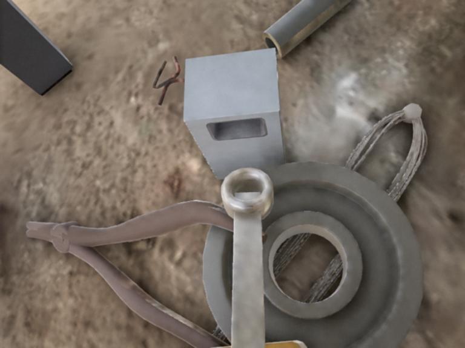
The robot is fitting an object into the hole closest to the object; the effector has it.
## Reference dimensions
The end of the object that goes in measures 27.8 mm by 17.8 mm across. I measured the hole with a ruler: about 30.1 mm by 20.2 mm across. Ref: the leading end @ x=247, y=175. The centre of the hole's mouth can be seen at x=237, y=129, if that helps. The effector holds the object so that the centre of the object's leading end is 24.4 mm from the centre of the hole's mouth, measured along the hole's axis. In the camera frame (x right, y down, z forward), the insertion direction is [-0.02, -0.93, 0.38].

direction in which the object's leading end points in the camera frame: [0.00, -0.78, 0.63]
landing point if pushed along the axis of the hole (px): x=245, y=136
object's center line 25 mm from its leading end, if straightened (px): x=248, y=217

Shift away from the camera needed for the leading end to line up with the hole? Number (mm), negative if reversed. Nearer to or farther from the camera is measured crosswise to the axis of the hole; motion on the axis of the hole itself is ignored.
-8.9

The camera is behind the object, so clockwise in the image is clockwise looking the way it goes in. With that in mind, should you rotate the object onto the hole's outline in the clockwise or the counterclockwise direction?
Rotate it in the counterclockwise direction.

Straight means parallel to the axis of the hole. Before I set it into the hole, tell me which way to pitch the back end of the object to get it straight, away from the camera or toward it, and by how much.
Away from the camera by 17°

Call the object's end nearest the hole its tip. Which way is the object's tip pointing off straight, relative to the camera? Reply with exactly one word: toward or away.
away
